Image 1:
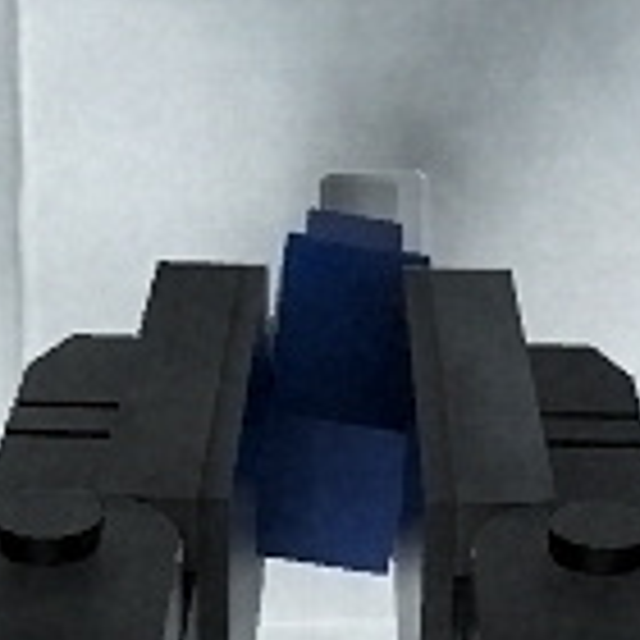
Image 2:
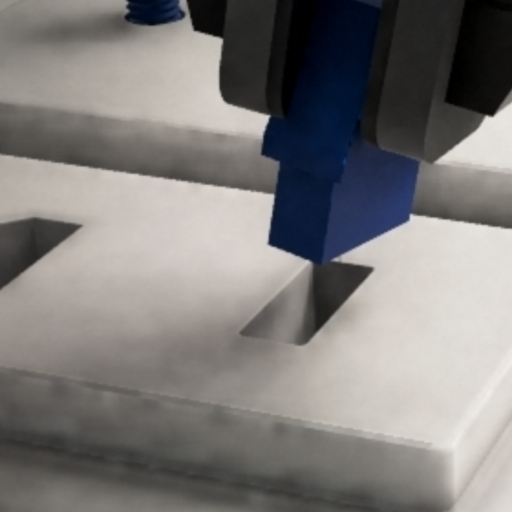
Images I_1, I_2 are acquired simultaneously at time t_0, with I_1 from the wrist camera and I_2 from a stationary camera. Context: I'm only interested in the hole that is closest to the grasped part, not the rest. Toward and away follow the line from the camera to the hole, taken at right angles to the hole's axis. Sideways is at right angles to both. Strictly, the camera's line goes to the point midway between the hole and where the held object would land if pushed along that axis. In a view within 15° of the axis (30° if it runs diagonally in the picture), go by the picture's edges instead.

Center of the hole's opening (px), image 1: (371, 305)
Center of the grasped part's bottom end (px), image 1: (333, 336)
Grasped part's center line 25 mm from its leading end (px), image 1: (328, 487)
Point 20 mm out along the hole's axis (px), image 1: (420, 383)
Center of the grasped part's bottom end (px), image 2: (340, 231)
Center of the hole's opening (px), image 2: (308, 299)
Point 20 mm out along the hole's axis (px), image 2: (301, 124)
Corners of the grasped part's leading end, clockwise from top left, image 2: (267, 244), (358, 201), (409, 220), (320, 265)
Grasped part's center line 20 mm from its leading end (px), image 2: (370, 50)
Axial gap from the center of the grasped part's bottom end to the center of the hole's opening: 9 mm
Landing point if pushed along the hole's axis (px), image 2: (343, 305)
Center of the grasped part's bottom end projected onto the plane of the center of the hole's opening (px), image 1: (316, 304)
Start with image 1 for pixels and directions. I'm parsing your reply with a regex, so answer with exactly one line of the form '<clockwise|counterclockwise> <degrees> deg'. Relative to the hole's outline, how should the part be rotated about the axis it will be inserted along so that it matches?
counterclockwise 9 deg
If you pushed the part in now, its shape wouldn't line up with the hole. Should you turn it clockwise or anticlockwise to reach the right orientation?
Turn it anticlockwise.
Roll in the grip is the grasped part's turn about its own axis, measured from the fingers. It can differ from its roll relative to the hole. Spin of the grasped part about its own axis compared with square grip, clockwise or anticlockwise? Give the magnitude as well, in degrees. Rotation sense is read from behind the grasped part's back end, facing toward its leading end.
Clockwise, 9 degrees
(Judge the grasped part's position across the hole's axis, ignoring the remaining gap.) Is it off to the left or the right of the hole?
left
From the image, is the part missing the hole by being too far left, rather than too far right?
Yes
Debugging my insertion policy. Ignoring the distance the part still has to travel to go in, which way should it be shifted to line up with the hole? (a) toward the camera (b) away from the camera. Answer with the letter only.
b
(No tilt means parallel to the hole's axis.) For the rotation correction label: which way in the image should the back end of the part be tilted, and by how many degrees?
Right, 11°
